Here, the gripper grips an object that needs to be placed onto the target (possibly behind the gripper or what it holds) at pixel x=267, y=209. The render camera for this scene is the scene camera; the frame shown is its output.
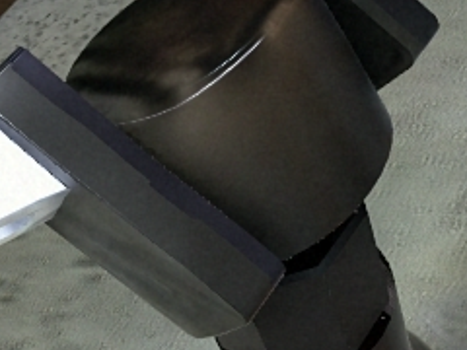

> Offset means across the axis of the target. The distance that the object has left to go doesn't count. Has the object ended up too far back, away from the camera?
No
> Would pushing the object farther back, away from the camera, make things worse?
No
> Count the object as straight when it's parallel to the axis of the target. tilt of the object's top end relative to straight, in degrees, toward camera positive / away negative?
-12.8°
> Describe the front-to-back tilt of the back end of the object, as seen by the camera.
Leaning away from the camera
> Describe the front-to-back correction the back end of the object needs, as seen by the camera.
Leaning toward the camera
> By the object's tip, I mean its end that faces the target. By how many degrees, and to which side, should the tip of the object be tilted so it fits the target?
12.8° to the left
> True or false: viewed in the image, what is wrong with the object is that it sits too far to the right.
True
